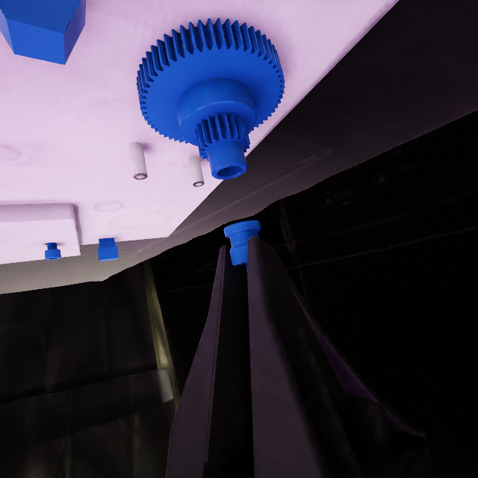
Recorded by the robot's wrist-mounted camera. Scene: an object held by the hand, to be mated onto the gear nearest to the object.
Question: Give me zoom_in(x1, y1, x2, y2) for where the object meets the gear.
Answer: zoom_in(170, 130, 310, 270)
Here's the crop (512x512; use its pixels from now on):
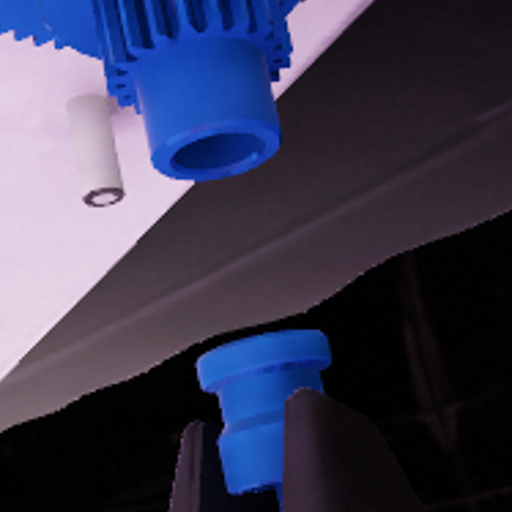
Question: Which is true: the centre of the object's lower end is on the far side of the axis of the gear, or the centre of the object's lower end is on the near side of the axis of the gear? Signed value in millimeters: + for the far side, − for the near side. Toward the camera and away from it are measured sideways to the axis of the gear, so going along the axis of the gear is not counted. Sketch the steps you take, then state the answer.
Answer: Leading end at (261, 347), gear at (218, 154)
Gap along the axis ≈ 23.4 mm
Pushed straight on, it lands at (218, 148)
Its miss has a component of 6.0 px to the near side
Scale that way ≈ 3.56 px/mm
Offset = 6.0 / 3.56 = 1.7 mm
Answer: -1.7
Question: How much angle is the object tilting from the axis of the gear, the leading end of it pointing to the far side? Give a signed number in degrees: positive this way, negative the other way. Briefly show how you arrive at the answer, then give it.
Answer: If it were straight, the object would be seen about 78° from end-on
It's seen about 79° from end-on
Its tail end leans 79 - 78 = 1° to the far side, so its leading end points to the near side
Answer: -1
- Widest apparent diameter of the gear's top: 134 px
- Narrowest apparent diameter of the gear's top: 54 px
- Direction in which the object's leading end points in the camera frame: [-0.21, -0.97, 0.14]
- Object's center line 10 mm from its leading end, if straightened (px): (279, 436)
